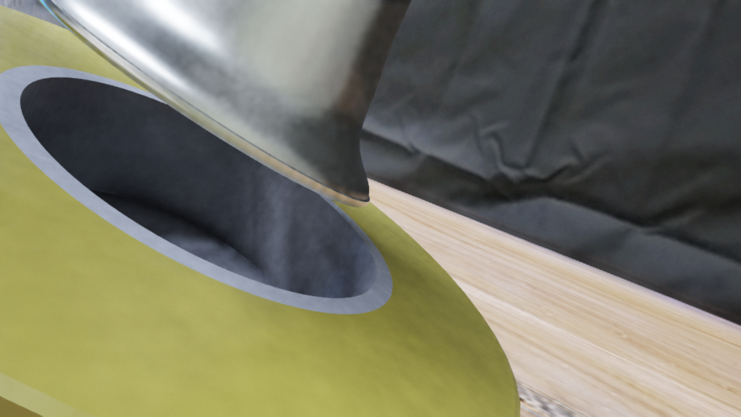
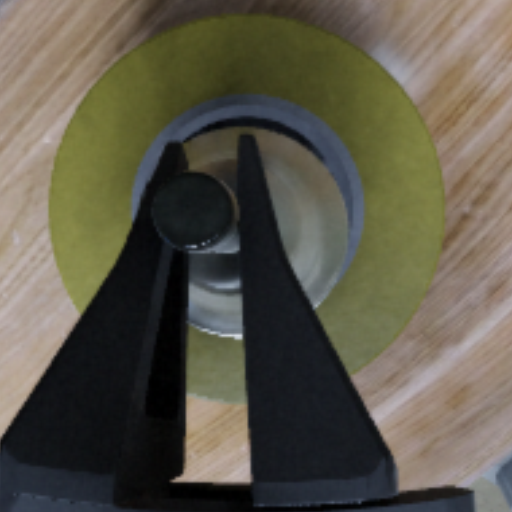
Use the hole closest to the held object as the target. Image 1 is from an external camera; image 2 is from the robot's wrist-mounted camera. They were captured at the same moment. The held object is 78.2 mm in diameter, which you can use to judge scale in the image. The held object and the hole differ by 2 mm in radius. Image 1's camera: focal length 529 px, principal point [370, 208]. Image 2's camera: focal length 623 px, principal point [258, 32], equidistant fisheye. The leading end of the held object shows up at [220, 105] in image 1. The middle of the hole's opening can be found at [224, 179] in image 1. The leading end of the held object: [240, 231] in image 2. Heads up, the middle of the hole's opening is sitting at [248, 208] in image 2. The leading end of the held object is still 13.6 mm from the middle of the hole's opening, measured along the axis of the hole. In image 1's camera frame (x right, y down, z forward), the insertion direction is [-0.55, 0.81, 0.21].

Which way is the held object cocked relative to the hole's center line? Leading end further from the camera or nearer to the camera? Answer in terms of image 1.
Nearer

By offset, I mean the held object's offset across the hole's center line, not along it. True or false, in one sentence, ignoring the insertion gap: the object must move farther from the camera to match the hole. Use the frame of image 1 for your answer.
False, it must not move farther from the camera.

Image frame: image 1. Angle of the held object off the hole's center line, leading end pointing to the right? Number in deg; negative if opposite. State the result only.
-3

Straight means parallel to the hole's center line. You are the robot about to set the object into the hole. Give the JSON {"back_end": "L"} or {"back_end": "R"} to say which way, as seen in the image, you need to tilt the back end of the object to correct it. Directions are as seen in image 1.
{"back_end": "L"}
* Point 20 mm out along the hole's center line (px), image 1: [269, 104]
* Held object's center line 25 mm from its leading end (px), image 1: [283, 9]
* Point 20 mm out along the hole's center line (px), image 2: [249, 208]
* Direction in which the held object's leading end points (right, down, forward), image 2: [0.04, 0.34, 0.94]
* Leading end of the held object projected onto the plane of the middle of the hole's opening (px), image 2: [240, 230]
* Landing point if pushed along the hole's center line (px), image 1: [191, 157]
